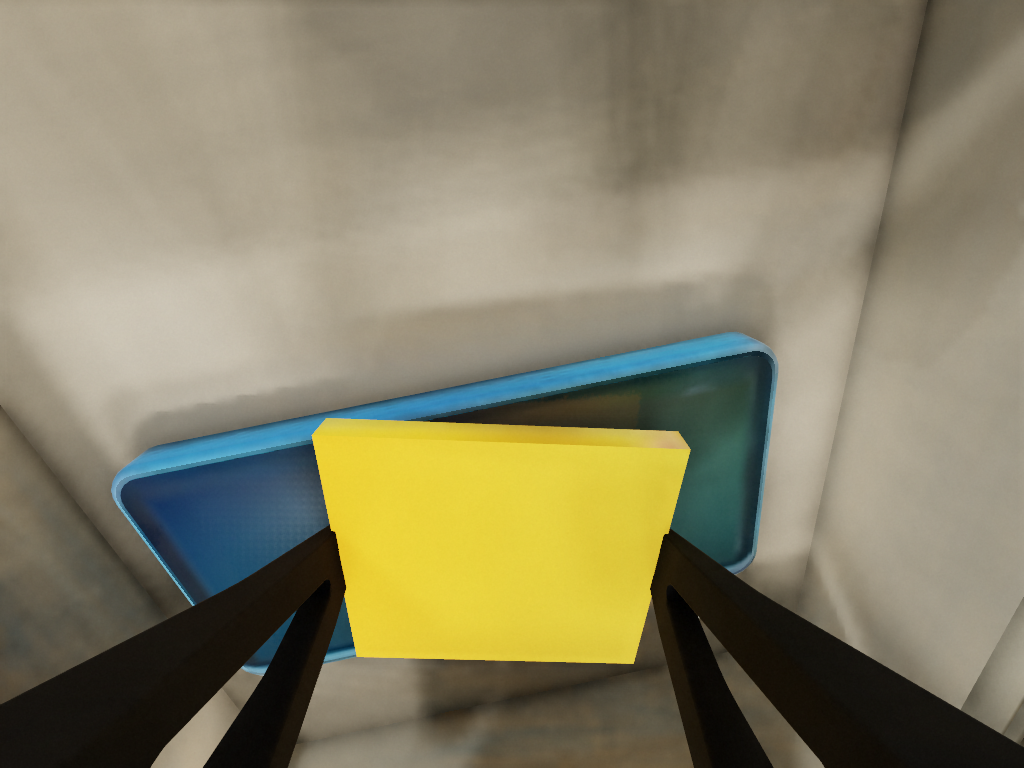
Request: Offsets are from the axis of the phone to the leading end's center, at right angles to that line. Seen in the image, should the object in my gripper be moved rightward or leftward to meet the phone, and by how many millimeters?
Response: Leftward, 4.9 mm

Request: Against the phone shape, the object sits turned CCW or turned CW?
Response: CW

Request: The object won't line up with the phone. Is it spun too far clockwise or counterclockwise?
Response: It's spun 11° too far clockwise.

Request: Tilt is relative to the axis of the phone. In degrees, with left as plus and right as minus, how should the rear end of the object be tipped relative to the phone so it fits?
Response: -7°

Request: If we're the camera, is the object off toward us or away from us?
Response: toward us

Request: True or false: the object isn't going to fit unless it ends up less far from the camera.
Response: False

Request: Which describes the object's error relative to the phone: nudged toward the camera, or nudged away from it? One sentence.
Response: It's nudged toward the camera.
